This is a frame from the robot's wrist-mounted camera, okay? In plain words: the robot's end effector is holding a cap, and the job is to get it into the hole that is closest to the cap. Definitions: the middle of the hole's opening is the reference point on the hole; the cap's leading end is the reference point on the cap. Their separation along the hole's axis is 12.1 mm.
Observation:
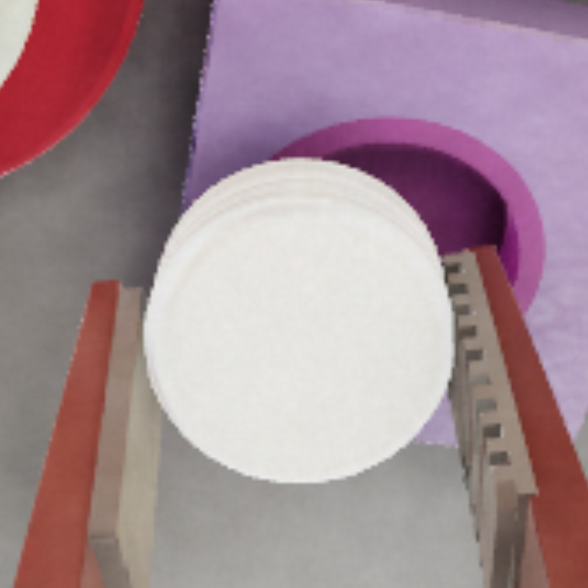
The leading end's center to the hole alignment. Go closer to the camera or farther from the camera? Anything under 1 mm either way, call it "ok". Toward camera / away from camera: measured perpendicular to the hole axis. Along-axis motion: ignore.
Farther
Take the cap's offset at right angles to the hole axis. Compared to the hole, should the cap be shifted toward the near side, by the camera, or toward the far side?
Toward the far side, 4.7 mm.
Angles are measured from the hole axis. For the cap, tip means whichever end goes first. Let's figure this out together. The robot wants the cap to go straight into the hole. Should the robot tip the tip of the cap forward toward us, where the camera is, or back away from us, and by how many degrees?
Forward toward us, 12.8 degrees.
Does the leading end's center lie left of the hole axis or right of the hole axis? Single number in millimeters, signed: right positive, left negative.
-12.1
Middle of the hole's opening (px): (381, 267)
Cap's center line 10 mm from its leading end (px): (299, 324)
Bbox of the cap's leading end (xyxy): [158, 158, 441, 419]
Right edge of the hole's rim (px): (519, 254)
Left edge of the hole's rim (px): (242, 279)
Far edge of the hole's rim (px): (388, 375)
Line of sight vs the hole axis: 34.1 degrees
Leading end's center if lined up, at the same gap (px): (388, 314)
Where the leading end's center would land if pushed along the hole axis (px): (299, 248)
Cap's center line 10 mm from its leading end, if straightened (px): (301, 338)
